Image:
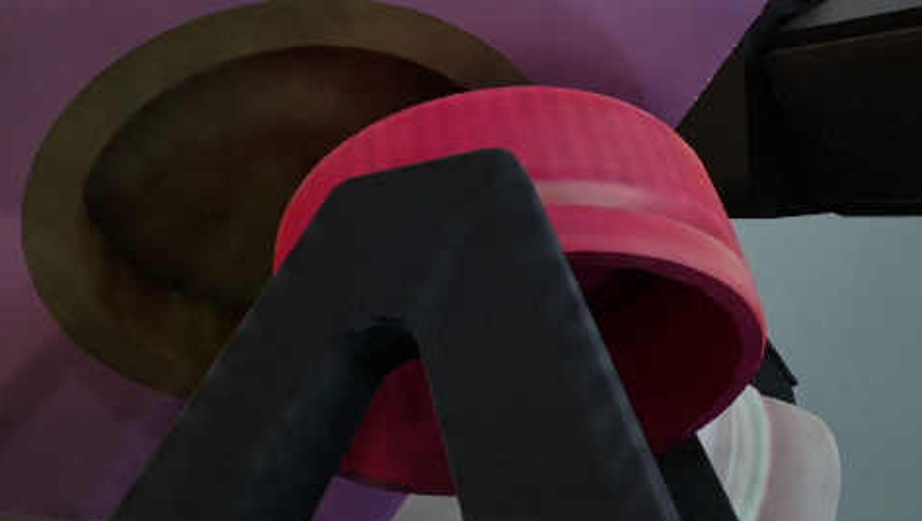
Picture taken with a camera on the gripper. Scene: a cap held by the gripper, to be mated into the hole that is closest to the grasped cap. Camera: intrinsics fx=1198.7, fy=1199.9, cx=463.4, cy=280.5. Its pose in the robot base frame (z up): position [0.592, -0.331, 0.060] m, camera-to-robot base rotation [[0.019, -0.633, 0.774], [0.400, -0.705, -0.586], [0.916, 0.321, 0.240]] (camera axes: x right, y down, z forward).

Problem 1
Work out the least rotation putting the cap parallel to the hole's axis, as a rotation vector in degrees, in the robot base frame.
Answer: [-3, 0, -11]

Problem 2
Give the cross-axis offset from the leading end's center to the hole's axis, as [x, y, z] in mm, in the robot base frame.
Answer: [-3.6, -9.7, -13.5]

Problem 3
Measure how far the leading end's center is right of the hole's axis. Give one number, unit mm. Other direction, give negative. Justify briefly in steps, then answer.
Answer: Leading end at [492, 226], hole at [307, 233]
Gap along the axis ≈ 6.1 mm
Pushed straight in, it lands at [477, 184]
Its miss has a component of 177.3 px right
Scale that way ≈ 10.44 px/mm
Offset = 177.3 / 10.44 = 17.0 mm
So: 17.0

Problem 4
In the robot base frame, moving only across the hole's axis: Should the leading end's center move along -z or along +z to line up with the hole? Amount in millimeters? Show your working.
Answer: Move right ≈ -17.0 mm, along [0.22, 0.55, 0.81]
Move farther from the camera ≈ 0.5 mm, along [0.14, -0.84, 0.53]
z: -17.0 × 0.81 + 0.5 × 0.53 = -13.5 mm
So: -z, 13.5 mm

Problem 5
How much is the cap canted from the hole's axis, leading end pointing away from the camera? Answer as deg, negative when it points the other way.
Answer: -10

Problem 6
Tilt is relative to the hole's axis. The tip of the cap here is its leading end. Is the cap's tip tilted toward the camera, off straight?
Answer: Yes.

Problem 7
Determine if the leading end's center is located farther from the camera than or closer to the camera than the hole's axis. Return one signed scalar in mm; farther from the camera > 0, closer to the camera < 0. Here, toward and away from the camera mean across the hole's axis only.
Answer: -0.5

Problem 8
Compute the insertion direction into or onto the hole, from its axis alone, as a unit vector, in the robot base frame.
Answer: [0.97, 0.00, -0.26]
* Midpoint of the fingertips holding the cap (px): [536, 311]
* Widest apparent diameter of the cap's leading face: 429 px
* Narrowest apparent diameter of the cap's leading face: 255 px
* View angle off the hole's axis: 43°
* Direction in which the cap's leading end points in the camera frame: [-0.12, -0.82, 0.55]
